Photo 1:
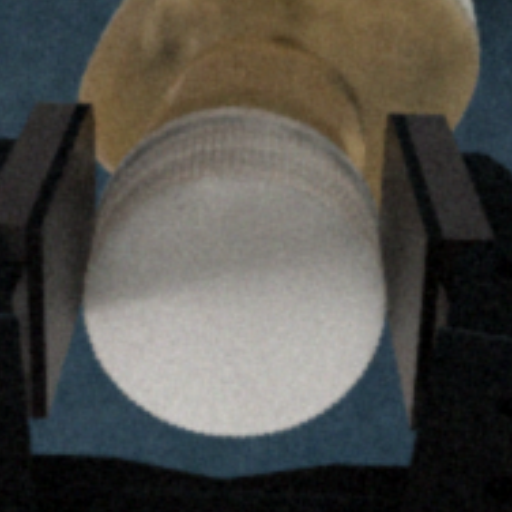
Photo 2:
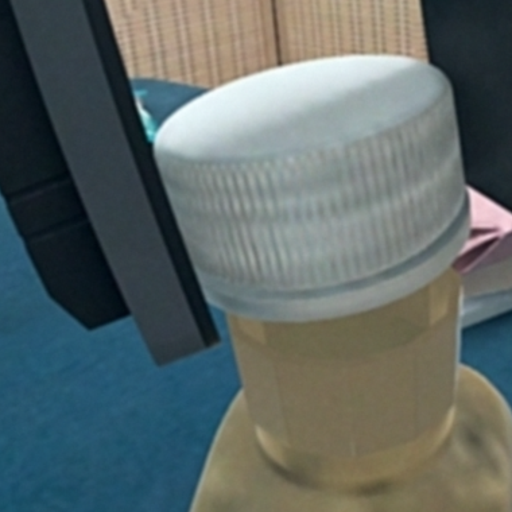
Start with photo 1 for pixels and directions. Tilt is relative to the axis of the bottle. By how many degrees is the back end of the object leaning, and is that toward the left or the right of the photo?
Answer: 6°, toward the right.

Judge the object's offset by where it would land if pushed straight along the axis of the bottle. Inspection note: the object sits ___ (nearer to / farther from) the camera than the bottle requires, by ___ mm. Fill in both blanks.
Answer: Farther from, 3 mm

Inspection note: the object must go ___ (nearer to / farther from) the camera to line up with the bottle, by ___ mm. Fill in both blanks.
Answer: Nearer to, 3 mm

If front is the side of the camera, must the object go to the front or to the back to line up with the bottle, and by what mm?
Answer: To the front, 3 mm.
